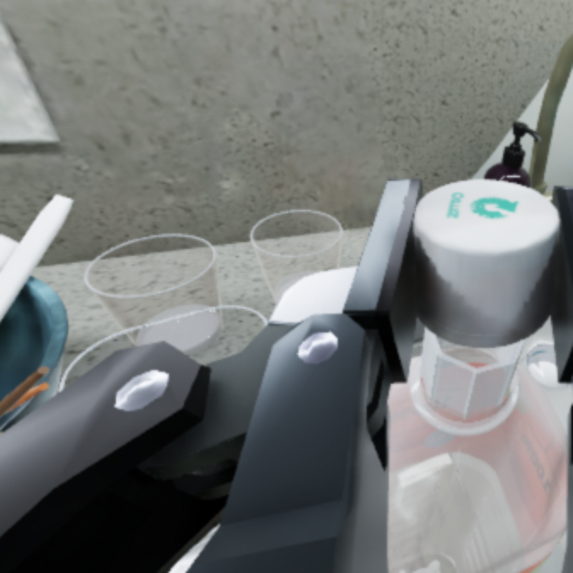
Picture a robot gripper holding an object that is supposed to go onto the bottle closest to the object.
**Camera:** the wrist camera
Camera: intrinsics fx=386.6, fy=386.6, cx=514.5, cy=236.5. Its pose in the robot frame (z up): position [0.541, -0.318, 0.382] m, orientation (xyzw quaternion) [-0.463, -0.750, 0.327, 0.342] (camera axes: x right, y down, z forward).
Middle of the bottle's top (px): (478, 329)
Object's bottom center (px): (484, 294)
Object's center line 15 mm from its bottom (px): (487, 243)
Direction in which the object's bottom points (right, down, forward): [-0.08, 0.83, 0.56]
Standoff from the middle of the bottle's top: 0.0158 m
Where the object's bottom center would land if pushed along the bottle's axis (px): (474, 338)

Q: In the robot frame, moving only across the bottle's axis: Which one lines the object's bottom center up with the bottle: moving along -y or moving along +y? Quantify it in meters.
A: 0.0005 m -y

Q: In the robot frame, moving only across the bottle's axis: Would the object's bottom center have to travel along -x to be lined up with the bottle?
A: Yes

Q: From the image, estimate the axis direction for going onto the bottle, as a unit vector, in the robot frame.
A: [0.00, 0.00, -1.00]

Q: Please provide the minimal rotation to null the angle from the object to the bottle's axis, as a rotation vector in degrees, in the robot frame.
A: [-7, -2, 0]

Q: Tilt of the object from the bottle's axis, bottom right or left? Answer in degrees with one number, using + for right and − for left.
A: 8

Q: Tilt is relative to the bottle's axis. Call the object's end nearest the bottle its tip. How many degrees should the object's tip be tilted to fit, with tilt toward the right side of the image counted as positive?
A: -8°

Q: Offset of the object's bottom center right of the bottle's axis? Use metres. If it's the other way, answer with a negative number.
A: -0.0004

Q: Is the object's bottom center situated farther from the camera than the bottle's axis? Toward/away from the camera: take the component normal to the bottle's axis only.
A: No

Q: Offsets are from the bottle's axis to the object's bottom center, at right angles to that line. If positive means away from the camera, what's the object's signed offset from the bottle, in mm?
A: -3.4 mm
